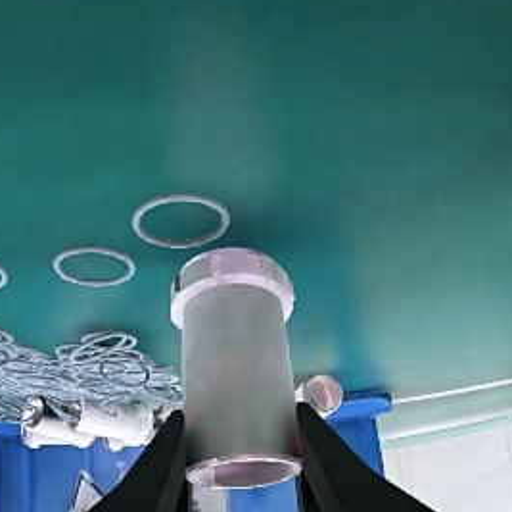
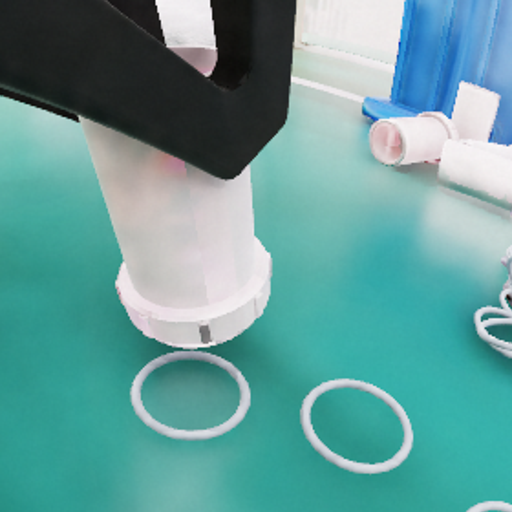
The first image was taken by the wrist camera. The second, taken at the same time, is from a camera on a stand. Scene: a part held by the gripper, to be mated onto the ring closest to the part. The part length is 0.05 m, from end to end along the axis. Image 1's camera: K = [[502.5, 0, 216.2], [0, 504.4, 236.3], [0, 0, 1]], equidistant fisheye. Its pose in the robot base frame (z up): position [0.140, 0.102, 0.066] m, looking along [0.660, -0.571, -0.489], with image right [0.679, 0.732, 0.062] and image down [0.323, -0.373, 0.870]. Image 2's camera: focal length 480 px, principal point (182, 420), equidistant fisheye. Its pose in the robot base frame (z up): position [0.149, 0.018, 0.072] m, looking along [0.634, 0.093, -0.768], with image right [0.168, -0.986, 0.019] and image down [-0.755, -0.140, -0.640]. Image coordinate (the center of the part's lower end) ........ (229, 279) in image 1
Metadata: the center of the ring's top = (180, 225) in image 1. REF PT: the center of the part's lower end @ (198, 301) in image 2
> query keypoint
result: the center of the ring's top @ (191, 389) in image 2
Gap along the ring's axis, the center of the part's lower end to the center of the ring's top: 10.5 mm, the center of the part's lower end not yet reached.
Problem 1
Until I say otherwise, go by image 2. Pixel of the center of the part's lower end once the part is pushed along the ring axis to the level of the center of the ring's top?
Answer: (197, 339)
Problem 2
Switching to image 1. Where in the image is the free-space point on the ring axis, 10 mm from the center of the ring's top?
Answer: (182, 261)
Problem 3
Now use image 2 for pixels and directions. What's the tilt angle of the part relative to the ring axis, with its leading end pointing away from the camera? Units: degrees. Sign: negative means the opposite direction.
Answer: 9
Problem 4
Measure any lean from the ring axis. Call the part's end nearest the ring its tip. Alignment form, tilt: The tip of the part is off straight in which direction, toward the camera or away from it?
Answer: The tip is off straight by 9° away from the camera.
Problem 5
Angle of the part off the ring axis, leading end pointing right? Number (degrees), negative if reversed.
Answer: 9
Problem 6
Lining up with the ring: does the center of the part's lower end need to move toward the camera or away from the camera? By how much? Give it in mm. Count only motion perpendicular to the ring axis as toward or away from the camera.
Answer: 15.7 mm toward
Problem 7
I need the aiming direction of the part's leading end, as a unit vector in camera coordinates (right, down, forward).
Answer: [0.15, 0.51, 0.85]
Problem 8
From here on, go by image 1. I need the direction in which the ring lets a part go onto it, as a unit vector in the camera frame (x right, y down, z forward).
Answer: [-0.06, -0.87, 0.49]
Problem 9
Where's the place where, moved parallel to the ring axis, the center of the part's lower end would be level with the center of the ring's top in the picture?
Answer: (226, 243)
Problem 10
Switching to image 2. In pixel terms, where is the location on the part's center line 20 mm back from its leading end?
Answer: (184, 224)
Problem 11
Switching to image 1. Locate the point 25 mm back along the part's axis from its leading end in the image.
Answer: (236, 367)
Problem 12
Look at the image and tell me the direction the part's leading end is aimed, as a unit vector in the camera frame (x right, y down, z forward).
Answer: [-0.04, -0.74, 0.67]
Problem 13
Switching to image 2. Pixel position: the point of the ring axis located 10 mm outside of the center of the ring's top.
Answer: (192, 352)
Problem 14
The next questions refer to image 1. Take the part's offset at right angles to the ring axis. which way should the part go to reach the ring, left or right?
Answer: left
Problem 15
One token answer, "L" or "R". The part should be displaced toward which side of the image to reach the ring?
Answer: L
